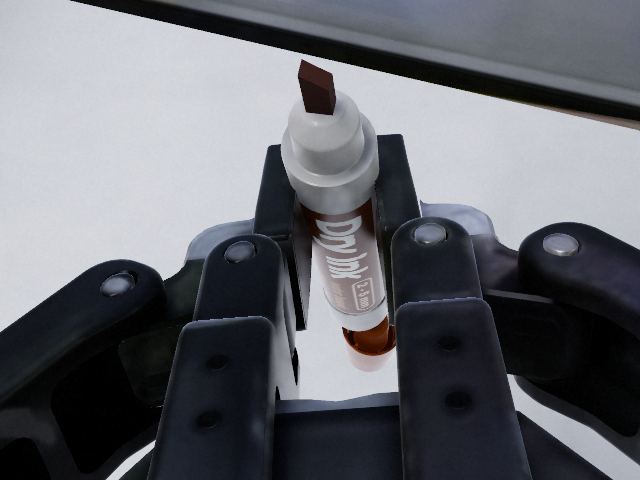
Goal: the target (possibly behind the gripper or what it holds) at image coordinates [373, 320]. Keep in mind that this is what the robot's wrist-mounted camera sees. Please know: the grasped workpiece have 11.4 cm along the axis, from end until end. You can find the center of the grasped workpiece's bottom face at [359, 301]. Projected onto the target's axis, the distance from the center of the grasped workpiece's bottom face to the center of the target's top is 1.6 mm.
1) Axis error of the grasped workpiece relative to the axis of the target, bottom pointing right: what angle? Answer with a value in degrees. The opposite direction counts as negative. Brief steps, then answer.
Bottom at [359, 301]
50 mm back along its center line: [346, 236]
If it were straight, that would be at [366, 222]
The difference has a component of 17.9 px left
At about 4.36 px/mm, that's 17.9 / 4.36 = 4.1 mm
Its top leans asin(4.1 / 50) = 5° that way, so its bottom points right
Answer: 5

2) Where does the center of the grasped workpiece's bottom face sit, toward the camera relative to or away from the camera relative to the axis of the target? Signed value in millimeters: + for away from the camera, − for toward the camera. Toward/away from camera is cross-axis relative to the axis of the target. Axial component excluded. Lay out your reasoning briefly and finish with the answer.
Bottom at [359, 301], target at [373, 320]
Gap along the axis ≈ 1.6 mm
Pushed straight on, it lands at [358, 303]
Its miss has a component of 14.3 px away from the camera
Scale that way ≈ 3.21 px/mm
Offset = 14.3 / 3.21 = 4.5 mm
Answer: 4.5

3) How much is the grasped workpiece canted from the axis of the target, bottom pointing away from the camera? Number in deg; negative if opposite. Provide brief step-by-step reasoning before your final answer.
Bottom at [359, 301]
50 mm back along its center line: [346, 236]
If it were straight, that would be at [366, 222]
The difference has a component of 15.6 px toward the camera
At about 3.88 px/mm, that's 15.6 / 3.88 = 4.0 mm
Its top leans asin(4.0 / 50) = 5° that way, so its bottom points away from the camera
Answer: 5

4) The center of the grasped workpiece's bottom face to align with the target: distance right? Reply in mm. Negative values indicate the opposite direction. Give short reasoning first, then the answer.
Bottom at [359, 301], target at [373, 320]
Gap along the axis ≈ 1.6 mm
Pushed straight on, it lands at [358, 303]
Its miss has a component of 16.2 px left
Scale that way ≈ 3.43 px/mm
Offset = 16.2 / 3.43 = 4.7 mm
Answer: 4.7
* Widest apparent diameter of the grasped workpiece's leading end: 62 px
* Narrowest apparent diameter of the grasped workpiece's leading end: 58 px
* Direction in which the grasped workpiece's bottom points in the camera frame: [0.11, 0.38, 0.92]
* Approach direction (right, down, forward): [0.01, 0.44, 0.90]
